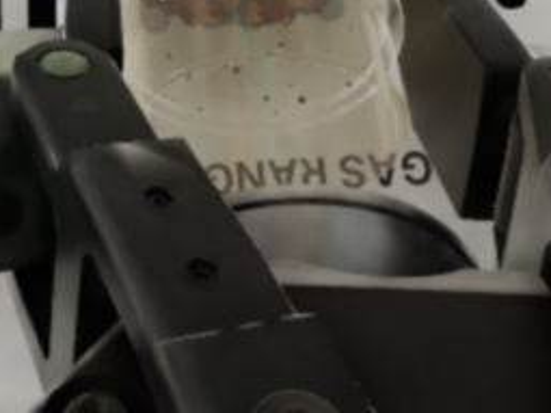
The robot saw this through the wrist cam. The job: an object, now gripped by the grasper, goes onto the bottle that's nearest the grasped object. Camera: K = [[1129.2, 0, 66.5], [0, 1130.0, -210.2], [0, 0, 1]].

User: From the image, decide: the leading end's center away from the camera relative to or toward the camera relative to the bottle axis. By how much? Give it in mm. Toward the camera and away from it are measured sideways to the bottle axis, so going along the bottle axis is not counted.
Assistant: 0.0 mm
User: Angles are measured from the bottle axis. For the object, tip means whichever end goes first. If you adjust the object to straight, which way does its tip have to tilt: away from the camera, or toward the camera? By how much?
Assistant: Toward the camera, 9 degrees
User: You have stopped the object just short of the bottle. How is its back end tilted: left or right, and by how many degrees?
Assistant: Right, 2°
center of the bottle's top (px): (264, 140)
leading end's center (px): (286, 309)
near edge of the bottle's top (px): (253, 52)
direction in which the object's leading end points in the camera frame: [0.02, -0.52, 0.85]
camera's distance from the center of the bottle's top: 16.2 cm
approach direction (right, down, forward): [0.02, -0.65, 0.76]
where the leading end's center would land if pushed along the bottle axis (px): (266, 139)
